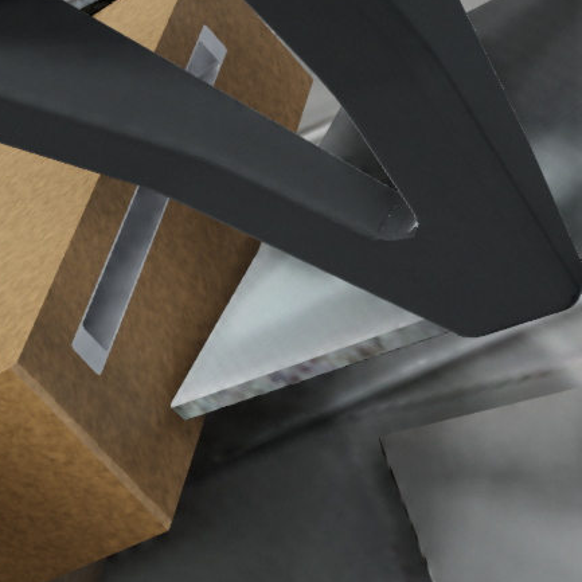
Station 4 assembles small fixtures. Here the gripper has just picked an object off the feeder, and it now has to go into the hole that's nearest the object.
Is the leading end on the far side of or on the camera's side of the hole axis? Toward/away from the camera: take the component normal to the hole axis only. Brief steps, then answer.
Leading end at (281, 231), hole at (157, 181)
Gap along the axis ≈ 9.8 mm
Pushed straight in, it lands at (220, 262)
Its miss has a component of 15.6 px away from the camera
Scale that way ≈ 4.18 px/mm
Offset = 15.6 / 4.18 = 3.7 mm
Answer: Far side

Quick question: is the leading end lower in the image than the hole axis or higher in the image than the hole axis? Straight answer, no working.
Lower

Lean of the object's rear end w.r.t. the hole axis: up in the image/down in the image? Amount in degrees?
2 degrees down

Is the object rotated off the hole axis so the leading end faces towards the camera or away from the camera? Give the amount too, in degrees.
17 degrees away

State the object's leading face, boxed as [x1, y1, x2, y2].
[170, 65, 378, 419]

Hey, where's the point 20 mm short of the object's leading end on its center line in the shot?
(393, 182)

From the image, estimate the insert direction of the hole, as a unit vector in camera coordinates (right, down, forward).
[-0.66, 0.43, 0.62]

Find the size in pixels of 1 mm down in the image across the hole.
8.0

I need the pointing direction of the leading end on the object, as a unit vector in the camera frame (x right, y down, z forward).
[-0.48, 0.30, 0.82]

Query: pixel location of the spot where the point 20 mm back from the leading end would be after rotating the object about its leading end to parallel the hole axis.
(416, 161)
